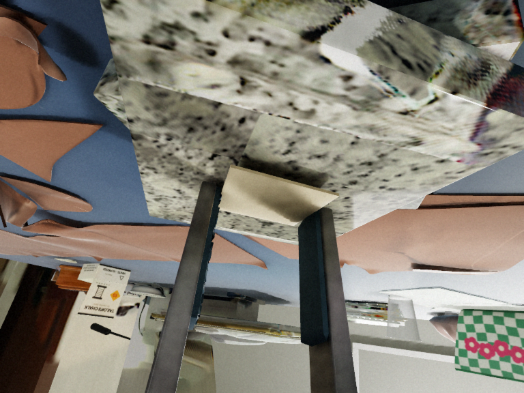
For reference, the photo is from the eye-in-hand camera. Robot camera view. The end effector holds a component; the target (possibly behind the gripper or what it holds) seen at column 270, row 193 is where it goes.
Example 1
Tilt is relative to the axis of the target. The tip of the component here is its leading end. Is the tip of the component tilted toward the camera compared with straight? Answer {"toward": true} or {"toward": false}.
{"toward": true}
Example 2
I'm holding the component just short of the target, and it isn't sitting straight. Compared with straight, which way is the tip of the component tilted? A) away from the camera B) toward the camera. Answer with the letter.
B
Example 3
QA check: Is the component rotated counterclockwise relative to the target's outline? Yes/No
Yes
